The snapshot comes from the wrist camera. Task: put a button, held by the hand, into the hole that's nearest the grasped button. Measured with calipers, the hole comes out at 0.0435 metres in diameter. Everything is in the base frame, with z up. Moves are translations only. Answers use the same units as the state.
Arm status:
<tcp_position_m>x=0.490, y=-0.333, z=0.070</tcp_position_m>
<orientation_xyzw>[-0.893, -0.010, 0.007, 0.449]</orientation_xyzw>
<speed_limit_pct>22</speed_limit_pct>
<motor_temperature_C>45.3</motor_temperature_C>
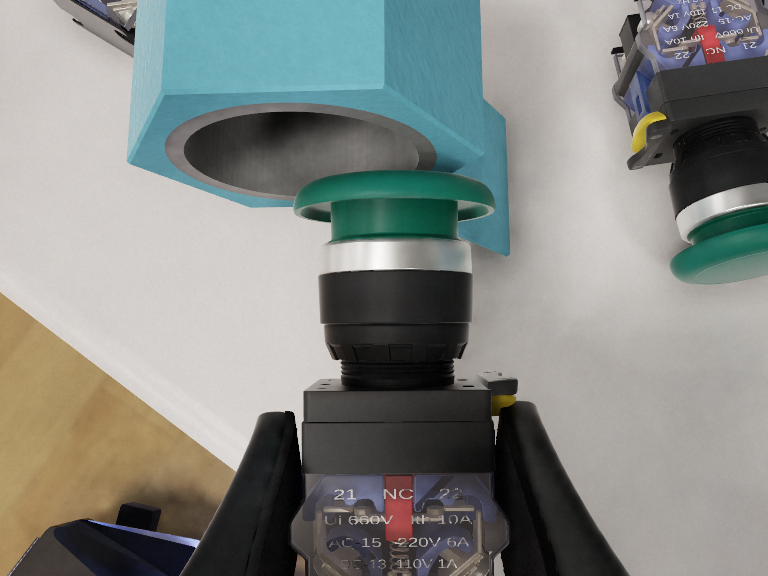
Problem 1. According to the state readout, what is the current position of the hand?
x=0.490, y=-0.333, z=0.070
